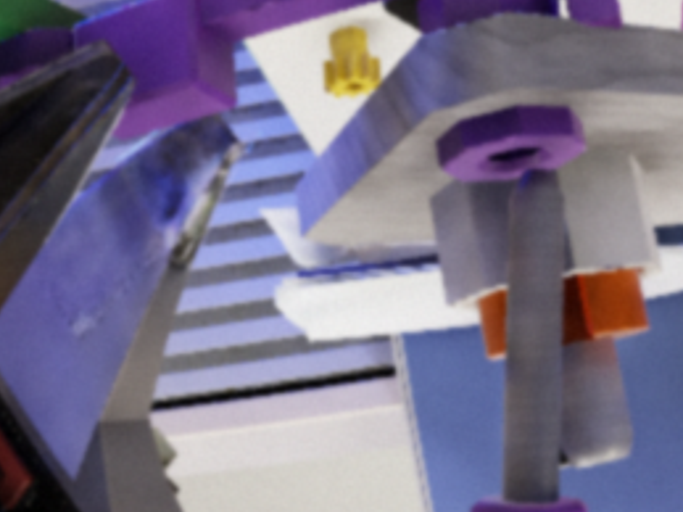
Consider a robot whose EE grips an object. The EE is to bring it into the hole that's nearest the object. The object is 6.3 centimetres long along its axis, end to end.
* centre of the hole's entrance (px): (514, 160)
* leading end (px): (538, 171)
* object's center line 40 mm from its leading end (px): (530, 489)
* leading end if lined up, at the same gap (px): (517, 176)
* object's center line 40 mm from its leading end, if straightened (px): (597, 484)
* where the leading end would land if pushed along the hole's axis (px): (535, 155)
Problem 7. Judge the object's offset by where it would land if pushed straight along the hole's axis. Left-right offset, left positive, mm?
-3 mm
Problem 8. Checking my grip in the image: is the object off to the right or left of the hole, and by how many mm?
Right, 3 mm
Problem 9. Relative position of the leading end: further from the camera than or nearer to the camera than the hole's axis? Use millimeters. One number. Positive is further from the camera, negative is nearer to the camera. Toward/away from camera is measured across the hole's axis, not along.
-1
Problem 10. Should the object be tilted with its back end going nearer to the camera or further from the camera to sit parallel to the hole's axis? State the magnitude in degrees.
0°
